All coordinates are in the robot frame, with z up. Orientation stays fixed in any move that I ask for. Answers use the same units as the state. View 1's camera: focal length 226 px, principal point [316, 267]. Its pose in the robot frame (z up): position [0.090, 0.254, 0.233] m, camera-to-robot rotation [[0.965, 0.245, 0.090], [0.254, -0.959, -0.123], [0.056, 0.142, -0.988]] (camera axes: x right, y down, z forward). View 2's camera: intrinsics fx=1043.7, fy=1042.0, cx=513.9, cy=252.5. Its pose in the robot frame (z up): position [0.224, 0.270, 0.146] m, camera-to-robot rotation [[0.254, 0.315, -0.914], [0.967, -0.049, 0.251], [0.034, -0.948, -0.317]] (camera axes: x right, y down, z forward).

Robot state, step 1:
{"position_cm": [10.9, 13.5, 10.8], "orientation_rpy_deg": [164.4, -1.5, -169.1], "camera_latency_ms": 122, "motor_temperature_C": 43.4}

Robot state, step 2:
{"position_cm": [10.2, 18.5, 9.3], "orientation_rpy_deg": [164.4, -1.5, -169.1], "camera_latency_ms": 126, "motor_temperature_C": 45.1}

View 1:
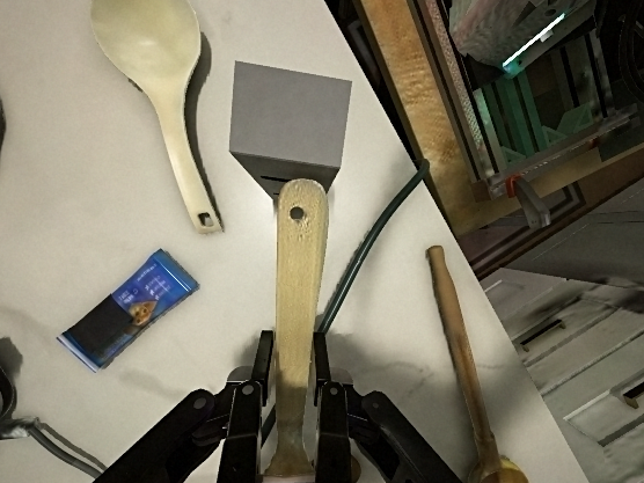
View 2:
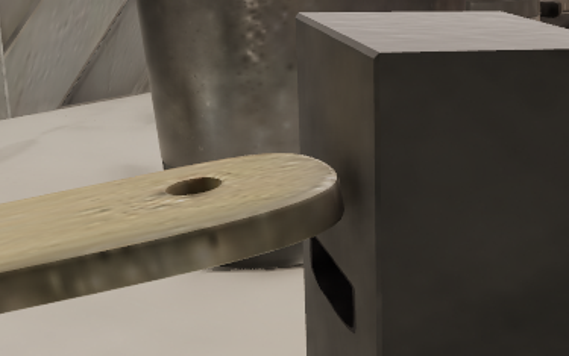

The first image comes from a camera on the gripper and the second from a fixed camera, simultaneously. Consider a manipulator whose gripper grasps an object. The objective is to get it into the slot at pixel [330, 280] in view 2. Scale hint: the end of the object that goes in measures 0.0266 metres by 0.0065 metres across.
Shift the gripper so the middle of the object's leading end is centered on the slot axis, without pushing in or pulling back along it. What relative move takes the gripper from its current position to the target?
[-1.1, -0.1, -1.8]
